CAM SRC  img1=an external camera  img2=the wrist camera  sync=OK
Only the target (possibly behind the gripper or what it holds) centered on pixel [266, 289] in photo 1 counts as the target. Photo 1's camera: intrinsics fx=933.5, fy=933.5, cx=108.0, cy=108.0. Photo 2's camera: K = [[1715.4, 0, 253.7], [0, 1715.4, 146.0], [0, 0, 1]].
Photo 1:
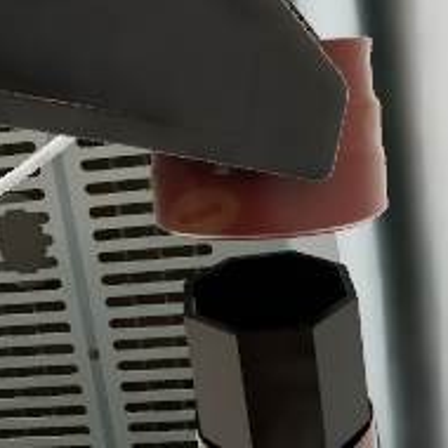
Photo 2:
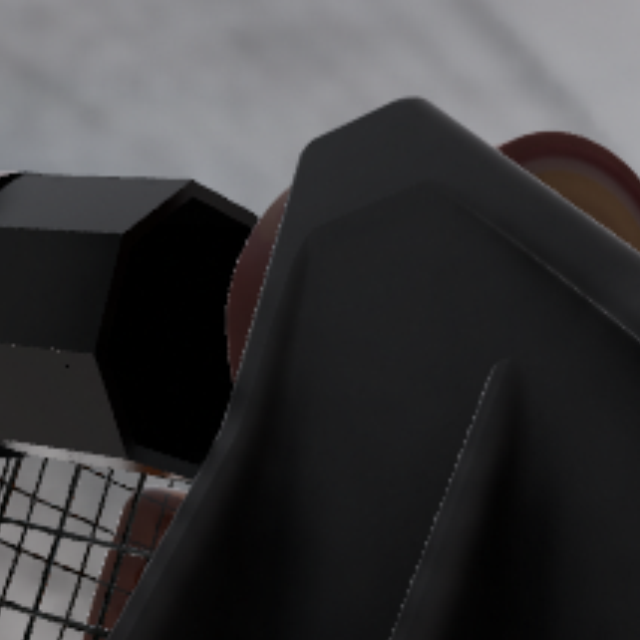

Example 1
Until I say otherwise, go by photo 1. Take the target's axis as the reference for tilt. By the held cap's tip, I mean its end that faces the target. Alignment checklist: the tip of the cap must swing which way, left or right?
right
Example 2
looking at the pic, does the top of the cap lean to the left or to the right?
right
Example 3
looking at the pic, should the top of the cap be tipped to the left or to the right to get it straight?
left
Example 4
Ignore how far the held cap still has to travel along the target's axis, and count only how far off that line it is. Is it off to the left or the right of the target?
right
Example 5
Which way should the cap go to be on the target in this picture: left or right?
left
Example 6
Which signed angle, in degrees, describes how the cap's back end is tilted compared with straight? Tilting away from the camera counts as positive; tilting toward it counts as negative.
+15.5°
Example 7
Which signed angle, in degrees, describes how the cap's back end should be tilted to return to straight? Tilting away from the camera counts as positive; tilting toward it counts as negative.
-15.5°
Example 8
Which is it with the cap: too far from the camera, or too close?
Too close to the camera, 6 mm.
